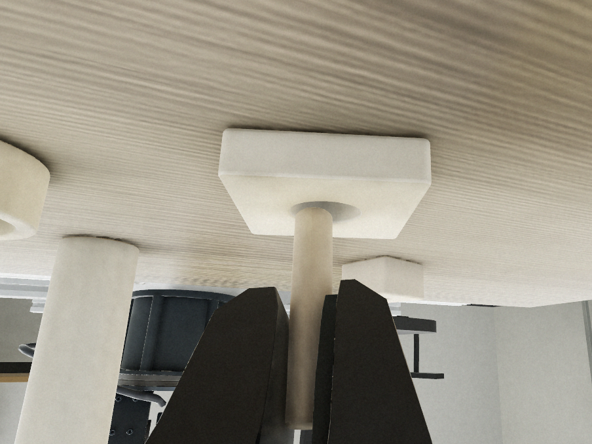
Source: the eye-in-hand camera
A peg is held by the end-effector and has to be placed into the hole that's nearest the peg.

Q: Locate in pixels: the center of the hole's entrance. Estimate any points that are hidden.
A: (326, 214)
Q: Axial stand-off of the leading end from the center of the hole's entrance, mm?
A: 1.7 mm
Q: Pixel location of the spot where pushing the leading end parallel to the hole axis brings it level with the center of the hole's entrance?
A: (314, 210)
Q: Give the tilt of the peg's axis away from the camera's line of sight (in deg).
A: 56
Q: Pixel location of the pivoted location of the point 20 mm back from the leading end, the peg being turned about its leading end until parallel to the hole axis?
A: (309, 300)
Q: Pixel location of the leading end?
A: (314, 216)
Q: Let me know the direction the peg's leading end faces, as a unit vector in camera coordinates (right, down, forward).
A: [-0.05, -0.84, 0.54]
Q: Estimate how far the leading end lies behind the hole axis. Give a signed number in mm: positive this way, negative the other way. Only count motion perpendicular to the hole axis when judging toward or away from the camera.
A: -2.8
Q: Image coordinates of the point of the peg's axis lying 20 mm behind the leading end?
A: (311, 292)
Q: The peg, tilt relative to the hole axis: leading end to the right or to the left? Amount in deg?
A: 1 deg left
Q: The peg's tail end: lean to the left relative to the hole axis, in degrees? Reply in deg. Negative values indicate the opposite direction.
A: -1
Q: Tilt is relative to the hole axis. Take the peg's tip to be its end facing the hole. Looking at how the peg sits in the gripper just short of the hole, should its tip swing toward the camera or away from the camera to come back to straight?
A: Its tip should swing 17° toward the camera.
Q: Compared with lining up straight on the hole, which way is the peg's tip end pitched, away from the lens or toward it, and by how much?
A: Away from the lens, 17°
